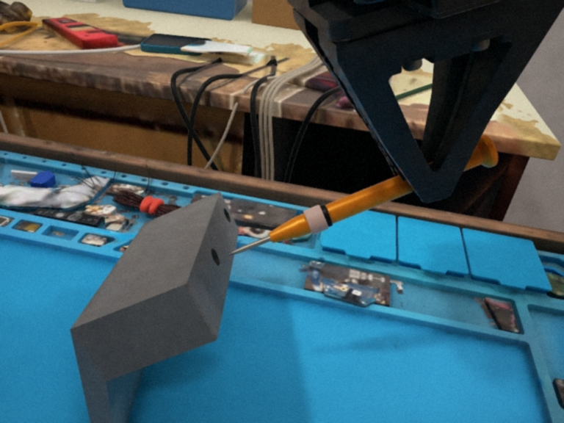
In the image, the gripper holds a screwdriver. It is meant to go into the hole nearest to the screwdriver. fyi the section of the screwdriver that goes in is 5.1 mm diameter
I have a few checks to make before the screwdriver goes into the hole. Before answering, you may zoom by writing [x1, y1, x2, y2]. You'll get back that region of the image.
[170, 180, 300, 310]
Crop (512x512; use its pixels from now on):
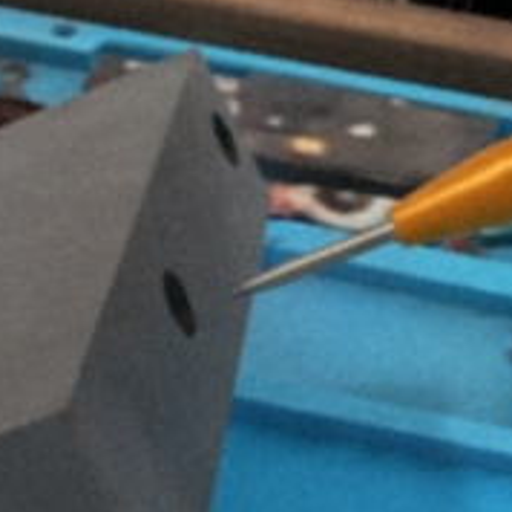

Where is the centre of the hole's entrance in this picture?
(179, 304)

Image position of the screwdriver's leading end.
(233, 294)

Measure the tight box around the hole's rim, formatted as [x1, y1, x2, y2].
[162, 270, 195, 338]

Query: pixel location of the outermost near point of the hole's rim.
(169, 307)

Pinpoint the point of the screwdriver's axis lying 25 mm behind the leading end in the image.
(458, 203)

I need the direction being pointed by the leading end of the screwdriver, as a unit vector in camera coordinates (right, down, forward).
[-0.93, 0.38, 0.04]

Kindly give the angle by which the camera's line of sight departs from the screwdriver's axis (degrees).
80 degrees

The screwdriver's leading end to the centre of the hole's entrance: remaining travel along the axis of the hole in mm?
4.7 mm

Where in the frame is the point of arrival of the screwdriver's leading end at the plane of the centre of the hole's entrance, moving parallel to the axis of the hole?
(192, 311)

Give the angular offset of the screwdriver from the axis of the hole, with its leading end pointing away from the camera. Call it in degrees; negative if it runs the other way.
-6

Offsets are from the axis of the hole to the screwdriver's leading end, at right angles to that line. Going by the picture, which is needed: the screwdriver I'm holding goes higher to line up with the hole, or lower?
higher

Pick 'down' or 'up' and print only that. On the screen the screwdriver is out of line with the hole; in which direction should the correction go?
up

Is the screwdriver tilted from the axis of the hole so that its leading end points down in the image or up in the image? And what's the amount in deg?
0 degrees

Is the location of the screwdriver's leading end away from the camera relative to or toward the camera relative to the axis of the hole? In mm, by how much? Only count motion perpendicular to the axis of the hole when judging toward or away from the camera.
Away, 3.2 mm
